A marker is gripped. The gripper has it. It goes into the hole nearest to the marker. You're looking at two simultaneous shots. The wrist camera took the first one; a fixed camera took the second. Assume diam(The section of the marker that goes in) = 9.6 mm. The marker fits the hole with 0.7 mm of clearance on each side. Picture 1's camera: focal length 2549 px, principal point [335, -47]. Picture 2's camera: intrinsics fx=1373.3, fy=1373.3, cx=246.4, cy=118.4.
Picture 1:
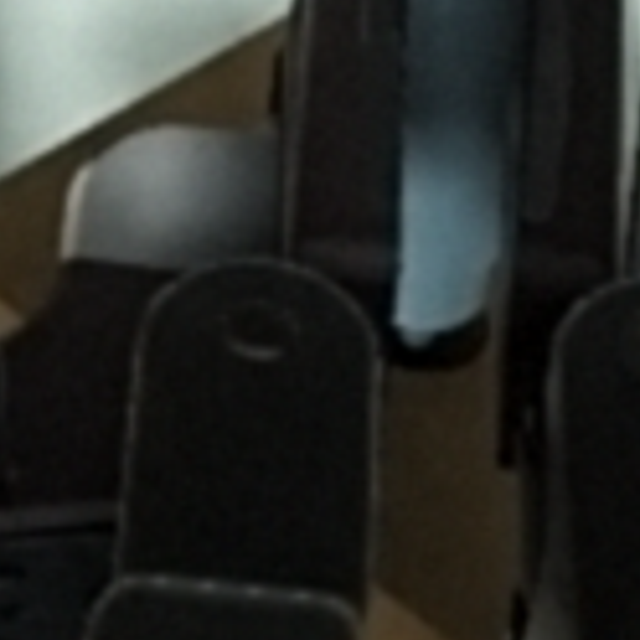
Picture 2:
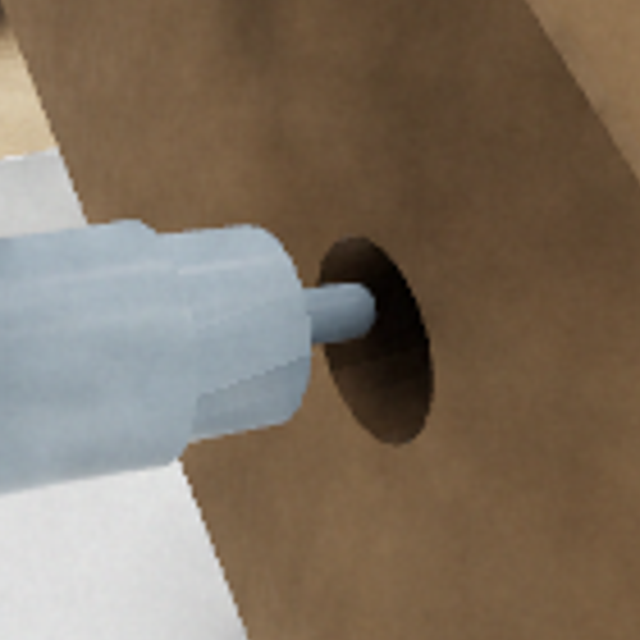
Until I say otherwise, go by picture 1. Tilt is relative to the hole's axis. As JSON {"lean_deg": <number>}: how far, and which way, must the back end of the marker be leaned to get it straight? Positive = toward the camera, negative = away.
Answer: {"lean_deg": -6}
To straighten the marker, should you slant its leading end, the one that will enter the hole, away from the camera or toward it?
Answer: toward
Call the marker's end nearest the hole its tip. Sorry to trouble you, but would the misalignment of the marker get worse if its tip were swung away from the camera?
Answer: Yes
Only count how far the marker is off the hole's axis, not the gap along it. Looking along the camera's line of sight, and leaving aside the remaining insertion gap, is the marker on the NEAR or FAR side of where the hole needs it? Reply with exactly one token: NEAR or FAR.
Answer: NEAR
